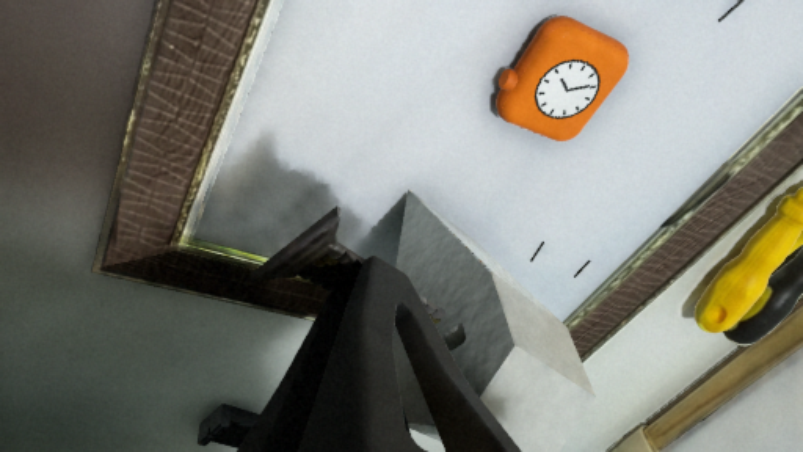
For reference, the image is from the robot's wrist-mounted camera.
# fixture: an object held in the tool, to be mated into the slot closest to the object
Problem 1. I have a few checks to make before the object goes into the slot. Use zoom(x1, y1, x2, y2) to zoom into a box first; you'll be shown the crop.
zoom(290, 170, 530, 410)
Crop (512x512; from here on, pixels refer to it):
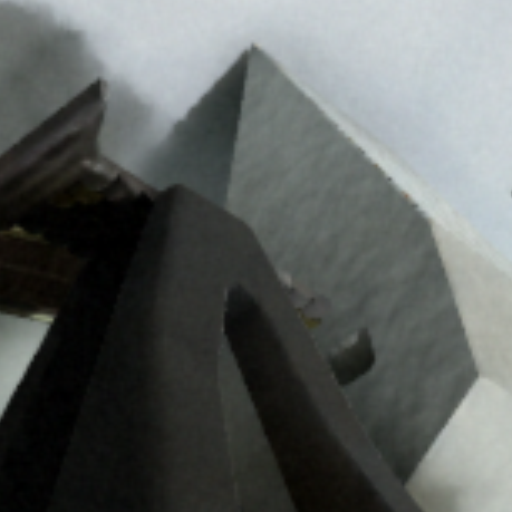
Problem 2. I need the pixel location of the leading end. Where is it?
x=304, y=330
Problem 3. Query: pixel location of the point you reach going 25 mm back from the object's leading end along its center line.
x=181, y=261
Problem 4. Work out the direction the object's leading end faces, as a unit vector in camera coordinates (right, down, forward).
[0.67, 0.46, 0.58]
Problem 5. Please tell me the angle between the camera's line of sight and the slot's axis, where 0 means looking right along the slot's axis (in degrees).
46°
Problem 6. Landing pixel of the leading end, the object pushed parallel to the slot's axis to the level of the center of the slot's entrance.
x=337, y=349
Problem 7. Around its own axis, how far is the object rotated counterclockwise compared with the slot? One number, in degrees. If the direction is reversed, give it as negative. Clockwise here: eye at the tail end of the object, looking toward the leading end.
-4
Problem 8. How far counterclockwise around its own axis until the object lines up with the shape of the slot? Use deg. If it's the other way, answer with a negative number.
4
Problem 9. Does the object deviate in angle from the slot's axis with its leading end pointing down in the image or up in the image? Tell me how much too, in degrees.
up, 1°
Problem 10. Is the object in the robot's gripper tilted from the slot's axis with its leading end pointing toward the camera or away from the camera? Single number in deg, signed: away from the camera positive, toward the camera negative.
1
